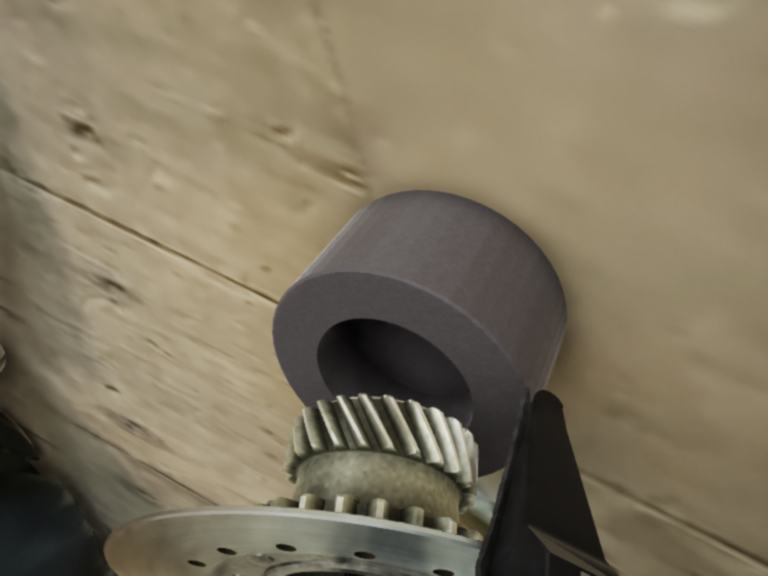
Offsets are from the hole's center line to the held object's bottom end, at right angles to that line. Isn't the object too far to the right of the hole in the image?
Yes

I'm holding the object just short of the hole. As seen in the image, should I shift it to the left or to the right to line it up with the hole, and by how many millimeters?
To the left, 5 mm

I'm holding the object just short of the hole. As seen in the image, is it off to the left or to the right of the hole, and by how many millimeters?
To the right, 5 mm

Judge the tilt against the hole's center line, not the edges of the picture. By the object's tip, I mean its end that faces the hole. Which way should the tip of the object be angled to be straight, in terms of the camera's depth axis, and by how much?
Away from the camera, 5°

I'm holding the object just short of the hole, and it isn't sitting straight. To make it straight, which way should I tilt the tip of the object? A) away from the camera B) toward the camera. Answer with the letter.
A

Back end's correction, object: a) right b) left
b

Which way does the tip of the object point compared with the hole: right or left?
Left

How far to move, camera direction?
5 mm away from the camera.
